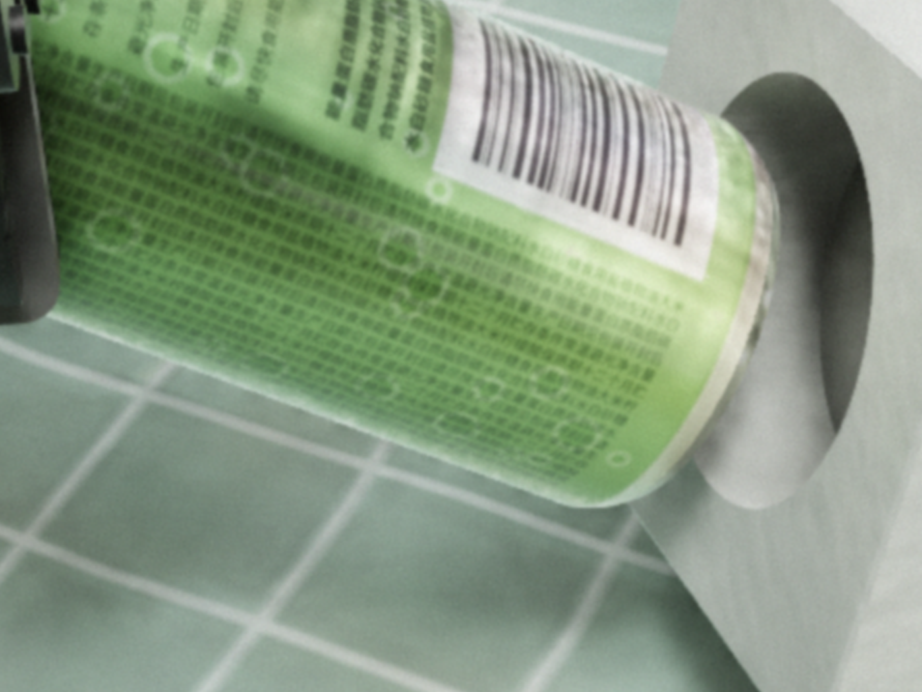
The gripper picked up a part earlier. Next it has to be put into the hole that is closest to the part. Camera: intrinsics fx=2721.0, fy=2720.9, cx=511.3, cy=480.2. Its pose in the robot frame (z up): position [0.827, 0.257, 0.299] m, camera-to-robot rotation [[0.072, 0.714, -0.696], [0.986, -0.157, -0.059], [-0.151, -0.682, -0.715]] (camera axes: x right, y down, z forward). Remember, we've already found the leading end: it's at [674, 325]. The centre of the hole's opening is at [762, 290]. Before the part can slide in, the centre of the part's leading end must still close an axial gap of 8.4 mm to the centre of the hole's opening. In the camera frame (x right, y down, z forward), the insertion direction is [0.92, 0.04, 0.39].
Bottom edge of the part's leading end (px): [612, 506]
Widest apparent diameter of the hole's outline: 438 px
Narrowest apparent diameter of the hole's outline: 204 px
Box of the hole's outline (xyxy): [666, 72, 873, 508]
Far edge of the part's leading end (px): [594, 317]
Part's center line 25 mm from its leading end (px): [518, 262]
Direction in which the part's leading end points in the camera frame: [0.86, 0.31, 0.40]
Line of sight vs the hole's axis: 62°
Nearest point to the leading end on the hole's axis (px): [706, 286]
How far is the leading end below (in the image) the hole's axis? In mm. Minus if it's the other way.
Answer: 5.6
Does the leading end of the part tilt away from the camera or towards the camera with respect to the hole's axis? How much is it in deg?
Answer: 0°
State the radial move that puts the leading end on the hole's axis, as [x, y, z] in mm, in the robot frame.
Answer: [2.9, 5.0, 8.8]
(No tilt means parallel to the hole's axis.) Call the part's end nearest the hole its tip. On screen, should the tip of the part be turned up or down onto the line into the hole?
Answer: up
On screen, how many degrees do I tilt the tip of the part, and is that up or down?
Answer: 16°, up
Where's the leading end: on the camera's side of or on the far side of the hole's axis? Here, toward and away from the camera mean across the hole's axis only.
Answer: Far side
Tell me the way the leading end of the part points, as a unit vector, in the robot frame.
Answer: [0.01, 0.78, -0.63]
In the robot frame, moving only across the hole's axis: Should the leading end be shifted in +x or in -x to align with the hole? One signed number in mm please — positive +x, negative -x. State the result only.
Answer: 2.9
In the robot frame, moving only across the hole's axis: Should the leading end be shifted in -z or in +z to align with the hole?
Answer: +z
